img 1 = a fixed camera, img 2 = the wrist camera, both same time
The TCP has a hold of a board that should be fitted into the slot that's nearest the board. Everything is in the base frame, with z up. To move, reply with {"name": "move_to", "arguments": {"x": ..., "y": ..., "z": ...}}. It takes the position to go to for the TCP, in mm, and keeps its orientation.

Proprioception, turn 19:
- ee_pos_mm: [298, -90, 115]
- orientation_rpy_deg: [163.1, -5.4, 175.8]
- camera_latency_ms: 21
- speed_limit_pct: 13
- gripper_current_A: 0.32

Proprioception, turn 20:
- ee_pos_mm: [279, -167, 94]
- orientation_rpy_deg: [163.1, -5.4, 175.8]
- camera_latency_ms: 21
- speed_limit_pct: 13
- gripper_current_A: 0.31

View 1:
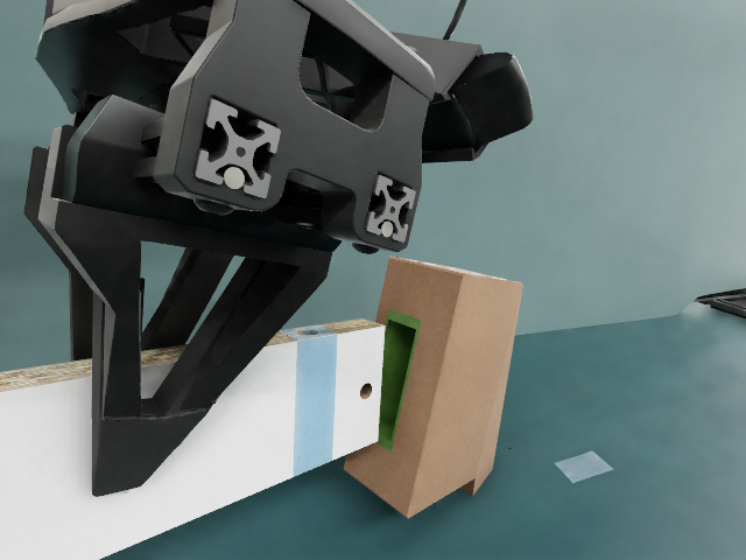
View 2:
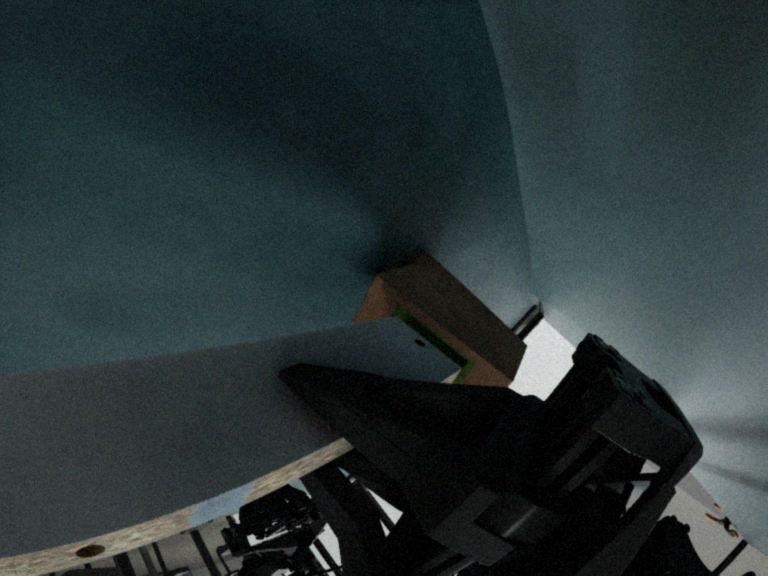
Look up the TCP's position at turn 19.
[298, -90, 115]
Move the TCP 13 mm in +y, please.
{"name": "move_to", "arguments": {"x": 279, "y": -154, "z": 94}}
